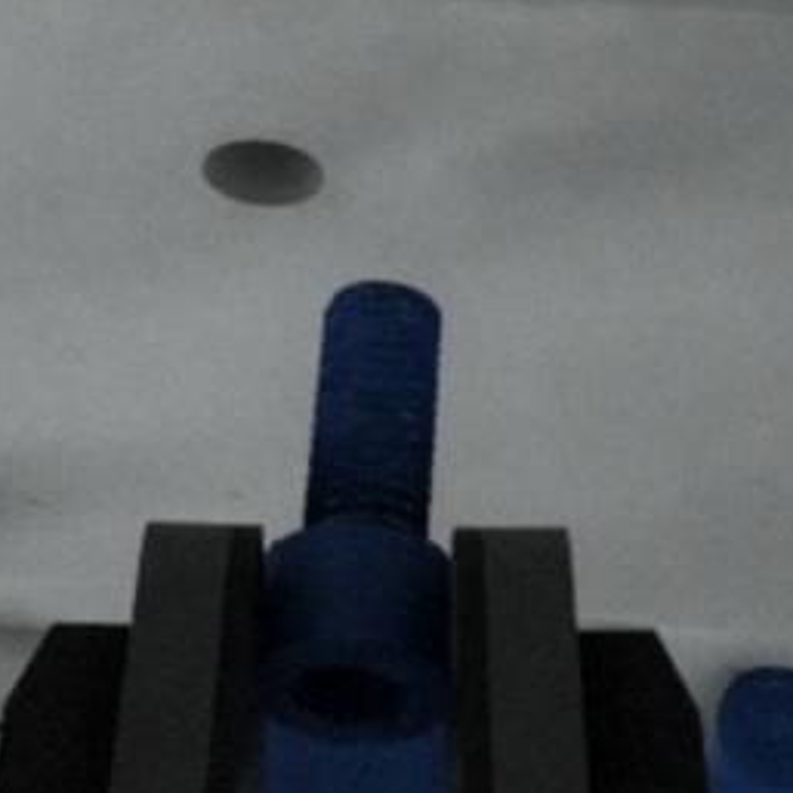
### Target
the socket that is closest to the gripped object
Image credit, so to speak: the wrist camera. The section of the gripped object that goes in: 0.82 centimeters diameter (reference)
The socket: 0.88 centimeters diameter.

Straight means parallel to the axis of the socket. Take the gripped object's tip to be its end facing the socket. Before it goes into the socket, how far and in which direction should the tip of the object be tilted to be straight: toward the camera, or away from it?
10° toward the camera
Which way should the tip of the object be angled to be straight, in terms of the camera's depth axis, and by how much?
Toward the camera, 10°
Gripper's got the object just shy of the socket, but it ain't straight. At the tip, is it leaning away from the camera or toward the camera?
Away
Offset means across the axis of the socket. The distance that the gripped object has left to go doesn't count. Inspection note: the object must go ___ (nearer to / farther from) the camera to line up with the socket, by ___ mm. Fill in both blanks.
Farther from, 2 mm
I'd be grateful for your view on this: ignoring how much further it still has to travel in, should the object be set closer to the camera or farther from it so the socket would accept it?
farther
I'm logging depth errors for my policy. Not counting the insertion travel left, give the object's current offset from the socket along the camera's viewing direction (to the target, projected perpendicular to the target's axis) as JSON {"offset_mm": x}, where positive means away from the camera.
{"offset_mm": -2}
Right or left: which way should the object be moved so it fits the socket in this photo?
left
